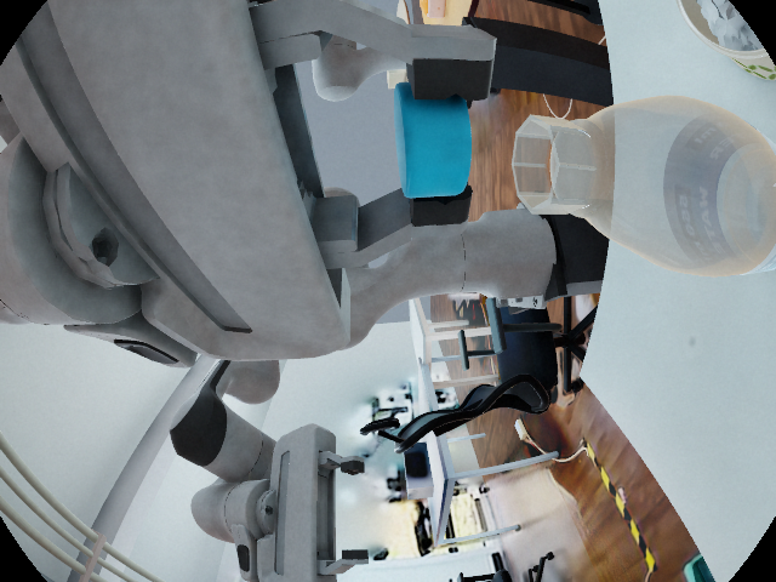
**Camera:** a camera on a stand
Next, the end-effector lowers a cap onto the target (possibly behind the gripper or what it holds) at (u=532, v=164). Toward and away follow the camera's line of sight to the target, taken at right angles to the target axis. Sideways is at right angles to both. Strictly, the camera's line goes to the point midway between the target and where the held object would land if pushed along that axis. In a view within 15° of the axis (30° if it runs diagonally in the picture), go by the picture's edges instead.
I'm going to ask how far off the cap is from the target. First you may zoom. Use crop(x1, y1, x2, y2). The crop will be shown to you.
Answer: crop(330, 30, 590, 290)
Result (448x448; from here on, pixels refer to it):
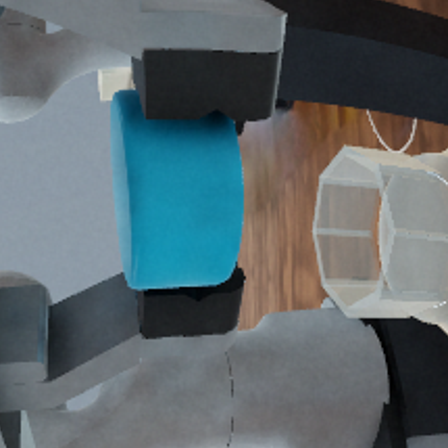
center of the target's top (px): (348,230)
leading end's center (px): (216,186)
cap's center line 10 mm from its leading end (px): (152,188)
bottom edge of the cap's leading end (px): (221,283)
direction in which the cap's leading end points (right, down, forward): [1.00, -0.09, 0.00]
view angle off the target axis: 62 degrees
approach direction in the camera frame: [1.00, -0.08, 0.01]

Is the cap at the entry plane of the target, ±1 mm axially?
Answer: no
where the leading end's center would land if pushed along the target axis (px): (319,190)

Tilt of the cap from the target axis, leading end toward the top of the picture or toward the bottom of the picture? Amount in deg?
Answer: 1 degree up

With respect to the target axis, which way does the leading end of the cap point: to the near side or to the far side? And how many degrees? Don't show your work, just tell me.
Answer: 0 degrees

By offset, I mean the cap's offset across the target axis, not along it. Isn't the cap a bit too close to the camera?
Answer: No

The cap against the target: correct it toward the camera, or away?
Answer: toward the camera
